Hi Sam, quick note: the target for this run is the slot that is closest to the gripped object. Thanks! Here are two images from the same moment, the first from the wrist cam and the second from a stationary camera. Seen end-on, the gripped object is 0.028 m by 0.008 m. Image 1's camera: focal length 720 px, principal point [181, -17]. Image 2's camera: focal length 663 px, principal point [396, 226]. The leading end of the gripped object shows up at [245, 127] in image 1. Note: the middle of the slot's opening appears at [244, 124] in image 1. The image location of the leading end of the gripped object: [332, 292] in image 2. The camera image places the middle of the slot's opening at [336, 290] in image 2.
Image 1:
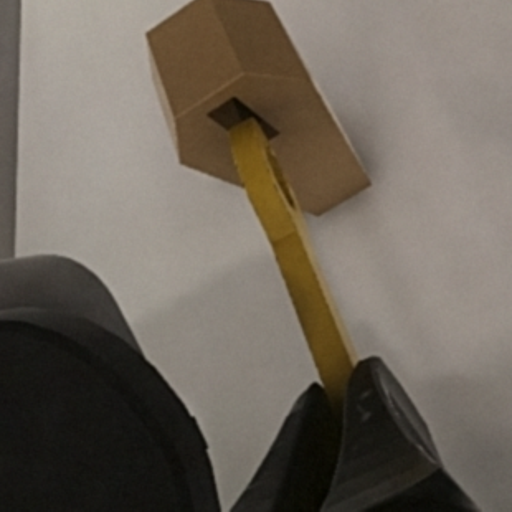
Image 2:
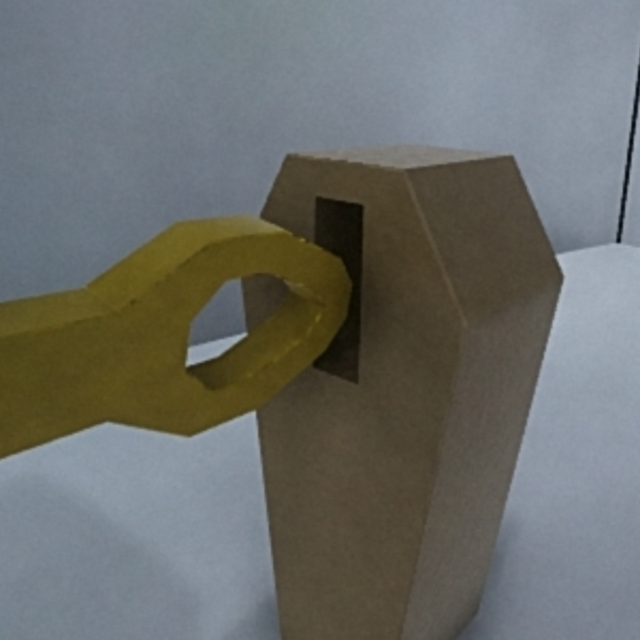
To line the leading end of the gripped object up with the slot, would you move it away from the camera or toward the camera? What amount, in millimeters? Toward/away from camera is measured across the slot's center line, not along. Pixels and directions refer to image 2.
toward, 0.3 mm
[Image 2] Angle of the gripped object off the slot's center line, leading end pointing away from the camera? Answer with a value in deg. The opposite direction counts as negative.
1.0
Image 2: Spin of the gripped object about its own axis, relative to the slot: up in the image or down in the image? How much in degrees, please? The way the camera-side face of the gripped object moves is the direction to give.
down, 8.6°
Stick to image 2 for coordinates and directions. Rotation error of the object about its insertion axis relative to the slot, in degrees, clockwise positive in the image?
+8.6
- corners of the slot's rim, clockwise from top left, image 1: [205, 114], [234, 96], [280, 133], [253, 150]
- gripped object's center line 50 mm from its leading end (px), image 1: [305, 278]
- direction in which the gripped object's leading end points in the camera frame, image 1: [-0.24, -0.64, 0.73]
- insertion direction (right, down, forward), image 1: [-0.27, -0.66, 0.70]
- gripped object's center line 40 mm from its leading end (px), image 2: [102, 352]
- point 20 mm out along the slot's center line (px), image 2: [242, 321]
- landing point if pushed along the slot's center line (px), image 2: [335, 291]
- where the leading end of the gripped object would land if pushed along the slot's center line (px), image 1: [244, 125]
